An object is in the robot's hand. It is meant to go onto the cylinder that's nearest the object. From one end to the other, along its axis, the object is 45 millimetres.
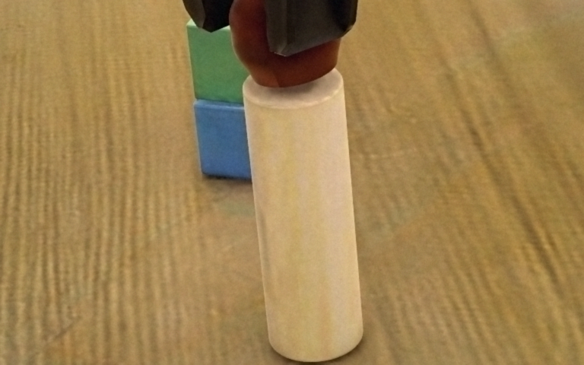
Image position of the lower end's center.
(295, 68)
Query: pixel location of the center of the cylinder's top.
(292, 81)
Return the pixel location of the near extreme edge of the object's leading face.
(296, 86)
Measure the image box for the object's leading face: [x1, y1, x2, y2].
[251, 48, 338, 88]
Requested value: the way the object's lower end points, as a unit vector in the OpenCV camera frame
[0.21, 0.88, 0.43]
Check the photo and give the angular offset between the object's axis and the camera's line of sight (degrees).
67.2 deg
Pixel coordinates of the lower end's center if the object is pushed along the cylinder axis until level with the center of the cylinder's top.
(296, 79)
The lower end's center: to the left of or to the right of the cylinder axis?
right
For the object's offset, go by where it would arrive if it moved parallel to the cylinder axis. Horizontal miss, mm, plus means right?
1 mm
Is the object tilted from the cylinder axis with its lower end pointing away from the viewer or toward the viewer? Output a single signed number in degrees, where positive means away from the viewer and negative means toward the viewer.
-4.1
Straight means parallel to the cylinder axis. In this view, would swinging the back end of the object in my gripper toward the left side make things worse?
Yes
